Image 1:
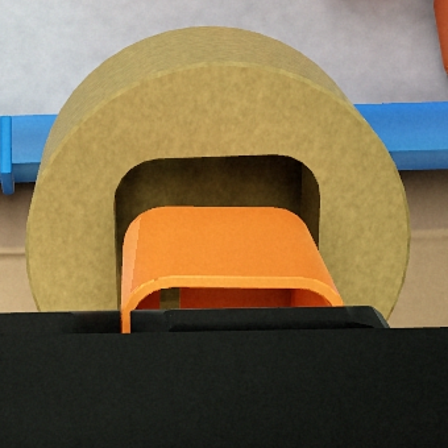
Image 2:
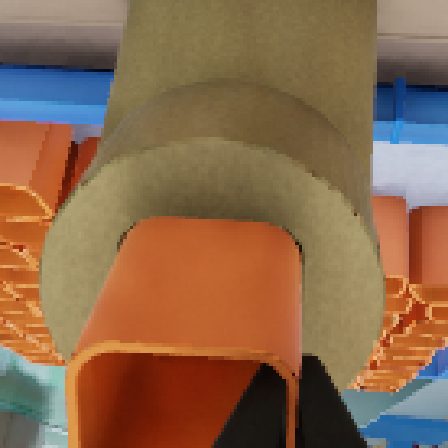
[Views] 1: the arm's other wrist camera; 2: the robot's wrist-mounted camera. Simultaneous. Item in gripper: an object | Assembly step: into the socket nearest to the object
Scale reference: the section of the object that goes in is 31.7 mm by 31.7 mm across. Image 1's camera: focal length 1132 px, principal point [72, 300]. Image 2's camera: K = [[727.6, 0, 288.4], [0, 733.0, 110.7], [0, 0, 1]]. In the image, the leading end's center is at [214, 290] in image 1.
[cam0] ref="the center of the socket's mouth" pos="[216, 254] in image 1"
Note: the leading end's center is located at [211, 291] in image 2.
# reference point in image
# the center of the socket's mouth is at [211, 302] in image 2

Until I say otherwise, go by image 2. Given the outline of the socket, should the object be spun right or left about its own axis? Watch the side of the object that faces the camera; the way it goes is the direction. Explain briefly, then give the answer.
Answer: Across its leading end, its midline runs from [126, 286] to [296, 296]
Matched to the socket, that would run from [127, 289] to [296, 293]
So it's rolled about 2° right
=> Left

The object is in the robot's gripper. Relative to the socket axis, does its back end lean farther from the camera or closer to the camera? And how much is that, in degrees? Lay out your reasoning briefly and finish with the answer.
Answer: If it were straight, the object would be seen about 34° from end-on
It's seen about 35° from end-on
Its back end leans 35 - 34 = 1° farther from the camera, so its leading end points closer to the camera
=> Farther, 1°

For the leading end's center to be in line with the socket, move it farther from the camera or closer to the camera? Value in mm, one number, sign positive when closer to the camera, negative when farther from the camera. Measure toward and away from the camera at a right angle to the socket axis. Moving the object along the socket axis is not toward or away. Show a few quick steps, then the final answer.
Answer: Image 2: leading end at [211, 291], socket at [211, 302]
Image 1: leading end at [214, 290], socket at [216, 254]
Let g be the gap along the axis, d the offset away from image 2's camera, and s the offset to the right in image 2
s ≈ -0.3 mm
In image 2 it looks -1.9 mm out along the axis: 0.58 g + 0.82 d = -1.9
In image 1 it looks 6.1 mm out along the axis: 0.36 g - 0.86 d - 0.36 s = 6.1
Solving: g = 4.1 mm, d = -5.2 mm
=> -5.2
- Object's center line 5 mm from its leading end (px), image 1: [216, 301]
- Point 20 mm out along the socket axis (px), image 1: [226, 299]
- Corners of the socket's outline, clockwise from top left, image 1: [112, 160], [322, 152], [314, 343], [118, 348]
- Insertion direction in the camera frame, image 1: [0.04, -0.39, 0.92]
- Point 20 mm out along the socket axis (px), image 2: [196, 373]
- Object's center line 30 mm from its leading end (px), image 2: [187, 413]
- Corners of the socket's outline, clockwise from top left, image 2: [114, 217], [305, 222], [300, 380], [125, 374]
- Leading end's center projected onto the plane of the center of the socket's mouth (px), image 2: [214, 278]
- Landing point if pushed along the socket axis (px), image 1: [212, 281]
